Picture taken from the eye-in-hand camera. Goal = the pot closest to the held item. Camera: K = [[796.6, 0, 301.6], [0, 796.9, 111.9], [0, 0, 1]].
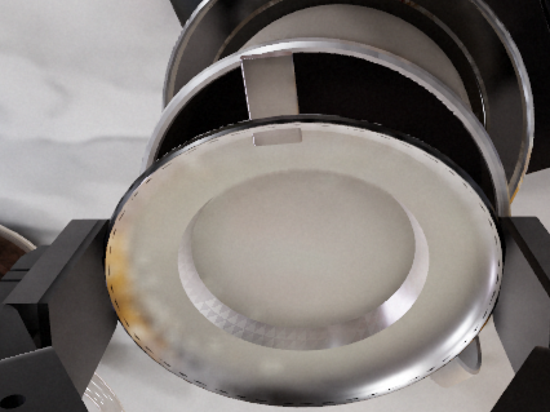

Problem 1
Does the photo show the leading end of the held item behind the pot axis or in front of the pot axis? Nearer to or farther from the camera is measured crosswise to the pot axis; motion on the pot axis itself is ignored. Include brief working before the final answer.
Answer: Leading end at (303, 245), pot at (317, 221)
Gap along the axis ≈ 8.4 mm
Pushed straight in, it lands at (309, 224)
Its miss has a component of 5.2 px away from the viewer
Scale that way ≈ 4.37 px/mm
Offset = 5.2 / 4.37 = 1.2 mm
Answer: behind

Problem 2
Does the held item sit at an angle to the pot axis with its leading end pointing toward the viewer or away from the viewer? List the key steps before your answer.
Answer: Leading end at (303, 245)
10 mm back along its center line: (302, 284)
If it were straight, that would be at (295, 274)
The difference has a component of 8.7 px away from the viewer
At about 4.71 px/mm, that's 8.7 / 4.71 = 1.8 mm
Its tail end leans asin(1.8 / 10) = 10° that way, so its leading end points toward the viewer
Answer: toward
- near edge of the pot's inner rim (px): (361, 58)
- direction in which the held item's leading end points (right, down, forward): [0.01, -0.56, 0.83]
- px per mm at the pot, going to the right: 5.0
